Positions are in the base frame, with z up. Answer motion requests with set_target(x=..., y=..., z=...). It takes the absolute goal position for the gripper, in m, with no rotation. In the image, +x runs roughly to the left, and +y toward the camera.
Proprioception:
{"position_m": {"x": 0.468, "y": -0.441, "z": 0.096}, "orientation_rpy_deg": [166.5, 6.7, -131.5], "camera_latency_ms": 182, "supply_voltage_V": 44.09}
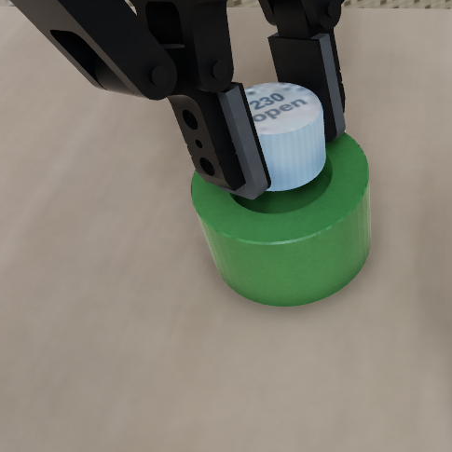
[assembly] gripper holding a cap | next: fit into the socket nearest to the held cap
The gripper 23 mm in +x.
set_target(x=0.491, y=-0.441, z=0.096)
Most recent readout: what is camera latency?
182 ms
